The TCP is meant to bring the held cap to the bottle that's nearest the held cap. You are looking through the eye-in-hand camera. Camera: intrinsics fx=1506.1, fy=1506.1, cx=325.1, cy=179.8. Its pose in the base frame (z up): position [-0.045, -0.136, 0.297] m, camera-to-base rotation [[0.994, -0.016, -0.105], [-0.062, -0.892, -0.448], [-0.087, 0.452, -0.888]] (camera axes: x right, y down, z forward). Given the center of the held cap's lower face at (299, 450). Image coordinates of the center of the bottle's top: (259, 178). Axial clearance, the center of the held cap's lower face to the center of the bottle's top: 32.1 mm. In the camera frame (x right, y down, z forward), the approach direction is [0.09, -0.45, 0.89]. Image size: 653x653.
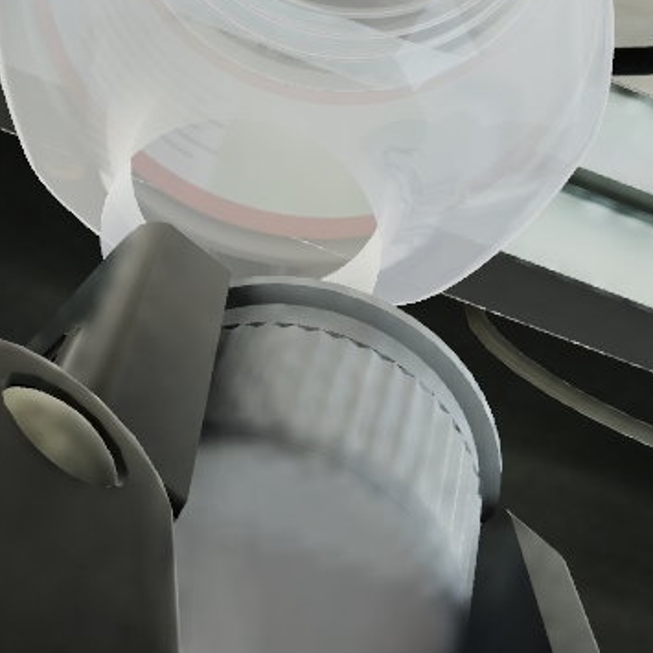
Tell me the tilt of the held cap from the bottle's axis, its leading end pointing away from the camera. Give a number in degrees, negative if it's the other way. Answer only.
1

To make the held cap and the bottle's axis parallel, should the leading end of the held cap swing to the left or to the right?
left

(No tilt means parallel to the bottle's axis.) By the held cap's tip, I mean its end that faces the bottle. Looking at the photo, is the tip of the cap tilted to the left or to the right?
To the right.

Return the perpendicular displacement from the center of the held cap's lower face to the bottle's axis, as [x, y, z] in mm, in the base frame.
[-6.5, 4.7, 0.0]

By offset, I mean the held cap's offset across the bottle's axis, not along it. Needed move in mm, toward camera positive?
2.8 mm

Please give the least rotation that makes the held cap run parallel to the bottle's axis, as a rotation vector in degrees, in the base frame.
[2, 5, 0]

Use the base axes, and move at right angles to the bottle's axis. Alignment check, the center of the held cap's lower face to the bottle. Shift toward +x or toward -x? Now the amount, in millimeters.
6.5 mm -x
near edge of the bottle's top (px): (284, 53)
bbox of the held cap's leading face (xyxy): [106, 272, 502, 610]
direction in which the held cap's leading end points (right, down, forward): [0.17, -0.42, 0.89]
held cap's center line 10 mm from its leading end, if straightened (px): (283, 548)
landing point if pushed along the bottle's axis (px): (336, 224)
